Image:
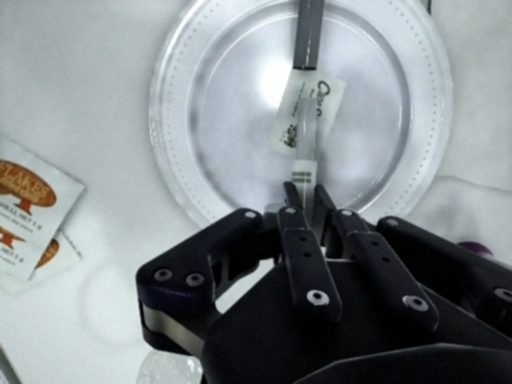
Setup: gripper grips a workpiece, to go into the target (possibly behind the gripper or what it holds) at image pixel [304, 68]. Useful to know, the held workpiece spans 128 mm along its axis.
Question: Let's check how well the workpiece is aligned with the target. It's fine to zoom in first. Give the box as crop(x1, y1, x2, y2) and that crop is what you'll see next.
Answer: crop(230, 60, 350, 180)
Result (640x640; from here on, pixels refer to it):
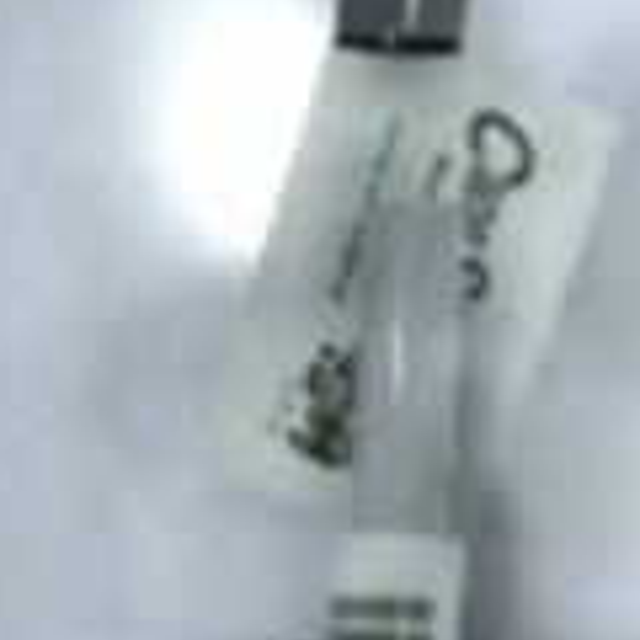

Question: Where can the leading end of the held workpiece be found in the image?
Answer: (413, 214)

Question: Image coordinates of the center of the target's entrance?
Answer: (398, 45)

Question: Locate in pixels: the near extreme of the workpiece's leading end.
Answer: (415, 198)

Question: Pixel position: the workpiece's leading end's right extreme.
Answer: (463, 214)

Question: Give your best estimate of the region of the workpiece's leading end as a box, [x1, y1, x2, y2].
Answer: [364, 198, 463, 228]

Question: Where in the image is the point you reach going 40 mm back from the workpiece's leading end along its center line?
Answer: (394, 575)

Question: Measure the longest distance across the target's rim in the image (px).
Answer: 127 px

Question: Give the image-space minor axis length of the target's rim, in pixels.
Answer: 20 px

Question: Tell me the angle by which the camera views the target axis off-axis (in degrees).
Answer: 81.6 degrees

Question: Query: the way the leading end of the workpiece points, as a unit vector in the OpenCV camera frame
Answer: [0.05, -1.00, -0.02]

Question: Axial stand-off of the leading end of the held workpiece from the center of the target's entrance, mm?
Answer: 18 mm

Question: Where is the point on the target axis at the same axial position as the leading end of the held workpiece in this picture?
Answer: (379, 213)

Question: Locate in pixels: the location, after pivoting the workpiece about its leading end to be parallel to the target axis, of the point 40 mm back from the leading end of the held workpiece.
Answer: (372, 569)

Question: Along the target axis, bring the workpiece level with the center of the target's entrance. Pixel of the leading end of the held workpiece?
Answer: (434, 41)

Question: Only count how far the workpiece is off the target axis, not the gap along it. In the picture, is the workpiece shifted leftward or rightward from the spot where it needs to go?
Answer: It's shifted rightward.

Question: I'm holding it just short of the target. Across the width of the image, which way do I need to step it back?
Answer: To the left.

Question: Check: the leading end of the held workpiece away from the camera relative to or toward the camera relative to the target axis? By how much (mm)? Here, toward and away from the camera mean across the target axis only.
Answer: Hard to tell from this view: probably between 17 mm toward and 1 mm toward. A closer look or another angle would help.

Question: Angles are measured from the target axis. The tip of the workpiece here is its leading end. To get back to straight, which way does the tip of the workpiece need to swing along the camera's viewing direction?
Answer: Toward the camera
